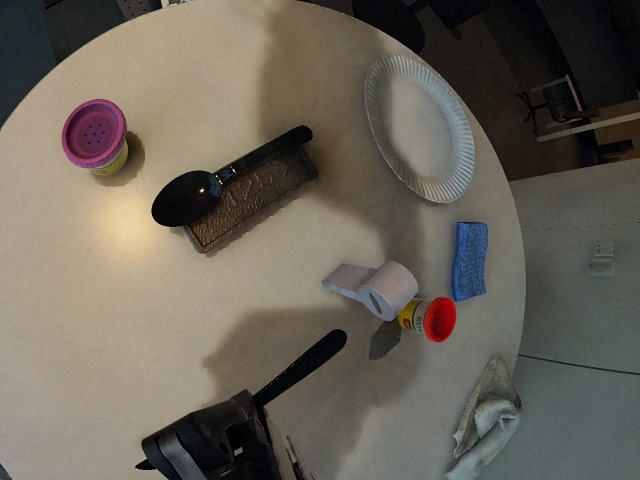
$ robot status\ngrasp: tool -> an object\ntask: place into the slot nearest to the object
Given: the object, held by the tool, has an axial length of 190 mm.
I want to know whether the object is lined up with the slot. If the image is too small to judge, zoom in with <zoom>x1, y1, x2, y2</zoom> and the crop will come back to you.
<zoom>240, 260, 410, 430</zoom>
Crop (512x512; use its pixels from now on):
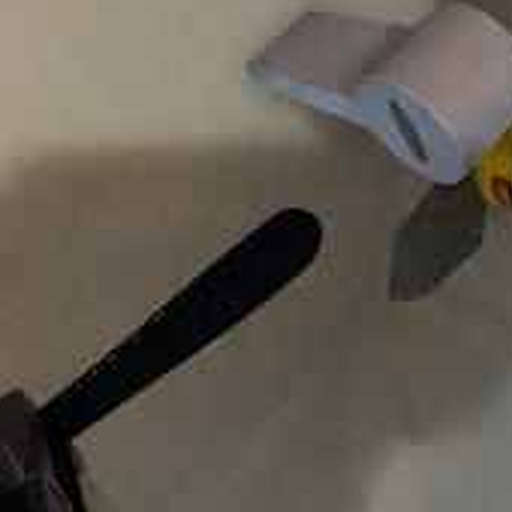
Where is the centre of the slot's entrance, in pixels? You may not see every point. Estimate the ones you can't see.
(408, 132)
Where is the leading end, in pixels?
(317, 220)
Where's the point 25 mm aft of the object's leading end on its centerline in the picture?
(238, 284)
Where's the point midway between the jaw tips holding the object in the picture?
(14, 441)
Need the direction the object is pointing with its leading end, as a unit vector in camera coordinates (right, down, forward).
[0.77, -0.52, 0.38]
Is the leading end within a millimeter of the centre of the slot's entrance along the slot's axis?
No
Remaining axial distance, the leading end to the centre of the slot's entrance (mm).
34.8 mm
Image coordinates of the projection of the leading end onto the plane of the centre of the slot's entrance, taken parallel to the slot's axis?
(411, 127)
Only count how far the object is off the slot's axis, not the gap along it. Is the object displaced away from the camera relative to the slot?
No
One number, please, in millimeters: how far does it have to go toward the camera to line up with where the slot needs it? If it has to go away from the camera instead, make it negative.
-3.4 mm
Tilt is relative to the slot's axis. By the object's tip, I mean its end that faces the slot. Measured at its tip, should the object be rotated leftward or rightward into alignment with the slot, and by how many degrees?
Leftward, 4°
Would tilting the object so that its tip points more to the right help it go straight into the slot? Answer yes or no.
no
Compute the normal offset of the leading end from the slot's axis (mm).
3.4 mm
